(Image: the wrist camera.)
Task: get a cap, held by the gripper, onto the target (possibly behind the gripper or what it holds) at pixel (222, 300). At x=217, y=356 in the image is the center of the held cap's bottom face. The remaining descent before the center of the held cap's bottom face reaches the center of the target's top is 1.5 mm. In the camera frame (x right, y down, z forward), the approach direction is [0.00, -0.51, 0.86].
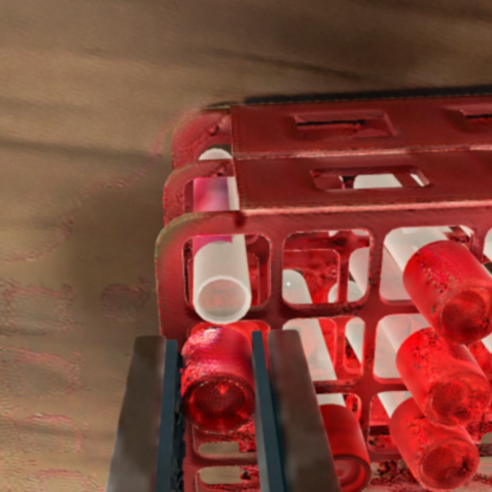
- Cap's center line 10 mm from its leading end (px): x=218, y=385
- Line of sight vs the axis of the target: 30.8 degrees
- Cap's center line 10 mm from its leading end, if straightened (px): x=218, y=386
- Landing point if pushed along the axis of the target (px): x=217, y=352
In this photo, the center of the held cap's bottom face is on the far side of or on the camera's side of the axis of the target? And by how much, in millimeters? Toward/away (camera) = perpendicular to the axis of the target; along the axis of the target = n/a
12.1 mm to the far side
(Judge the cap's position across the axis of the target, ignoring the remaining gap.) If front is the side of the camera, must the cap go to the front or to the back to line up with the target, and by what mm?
To the front, 12.1 mm.
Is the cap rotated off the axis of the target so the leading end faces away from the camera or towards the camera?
Away
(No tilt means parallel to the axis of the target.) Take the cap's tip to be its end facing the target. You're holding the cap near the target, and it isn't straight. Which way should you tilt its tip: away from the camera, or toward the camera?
toward
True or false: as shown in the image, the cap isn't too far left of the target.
False
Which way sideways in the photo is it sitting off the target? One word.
left
